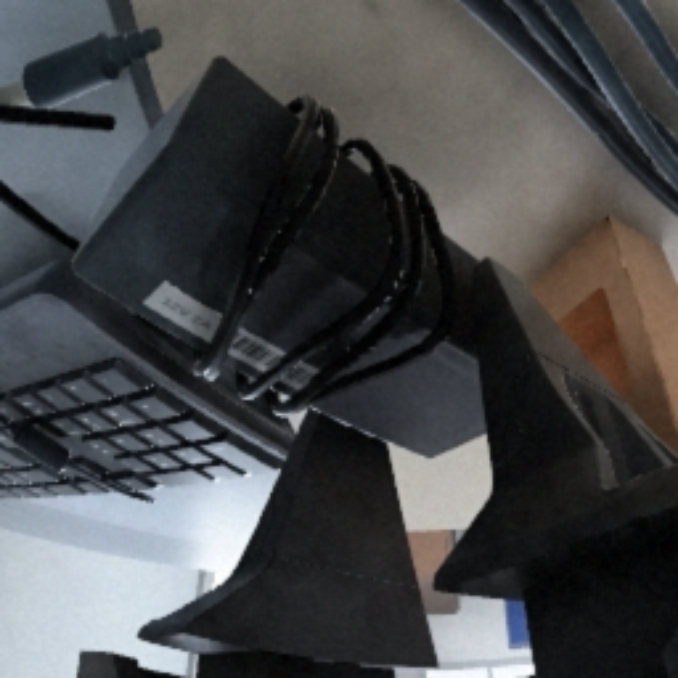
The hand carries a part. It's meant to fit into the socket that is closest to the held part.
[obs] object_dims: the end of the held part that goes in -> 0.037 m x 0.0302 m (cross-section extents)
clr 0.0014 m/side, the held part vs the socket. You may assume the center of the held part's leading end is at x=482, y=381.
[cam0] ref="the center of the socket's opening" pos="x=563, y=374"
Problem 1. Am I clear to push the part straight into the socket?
Not yet. Swing the part's tail end 8 degrees toward the bottom of the picture and 11 degrees further from the camera, pivoting on its leading end. Move the part 0.82 cm toward the top of the picture. Then slide it straight in.
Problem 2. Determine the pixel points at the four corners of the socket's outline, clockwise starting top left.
x=508, y=361, x=603, y=284, x=633, y=389, x=522, y=460
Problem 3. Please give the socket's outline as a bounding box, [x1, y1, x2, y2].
[508, 284, 633, 460]
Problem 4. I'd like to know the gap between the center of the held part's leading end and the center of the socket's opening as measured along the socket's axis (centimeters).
2.27 cm
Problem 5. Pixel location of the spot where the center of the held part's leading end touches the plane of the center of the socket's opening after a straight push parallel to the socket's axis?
x=552, y=403
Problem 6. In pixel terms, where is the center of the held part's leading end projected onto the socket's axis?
x=494, y=350
